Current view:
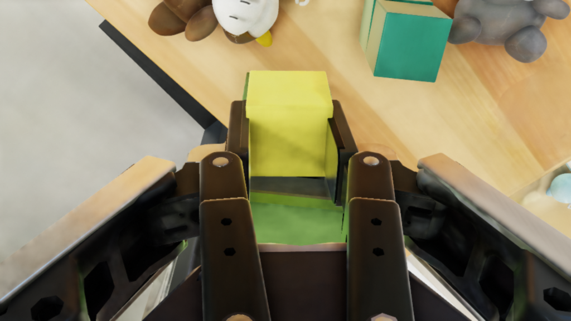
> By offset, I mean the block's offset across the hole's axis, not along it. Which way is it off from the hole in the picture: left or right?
Left
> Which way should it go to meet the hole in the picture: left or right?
Right
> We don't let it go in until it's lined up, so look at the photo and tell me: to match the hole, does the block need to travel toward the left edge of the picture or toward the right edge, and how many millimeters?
Toward the right edge, 3 mm
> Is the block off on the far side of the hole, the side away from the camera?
No
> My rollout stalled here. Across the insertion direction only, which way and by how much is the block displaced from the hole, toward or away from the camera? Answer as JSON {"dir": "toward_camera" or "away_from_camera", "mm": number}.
{"dir": "toward_camera", "mm": 3}
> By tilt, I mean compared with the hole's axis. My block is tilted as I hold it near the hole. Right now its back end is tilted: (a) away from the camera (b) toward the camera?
b
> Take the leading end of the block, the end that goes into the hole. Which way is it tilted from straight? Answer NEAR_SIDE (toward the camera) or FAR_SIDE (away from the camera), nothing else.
FAR_SIDE
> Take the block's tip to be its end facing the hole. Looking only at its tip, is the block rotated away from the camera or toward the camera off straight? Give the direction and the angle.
Away from the camera, 4°
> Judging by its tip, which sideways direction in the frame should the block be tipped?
Left
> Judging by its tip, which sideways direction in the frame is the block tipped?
Right
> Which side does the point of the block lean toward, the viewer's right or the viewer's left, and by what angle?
The viewer's right, 6°
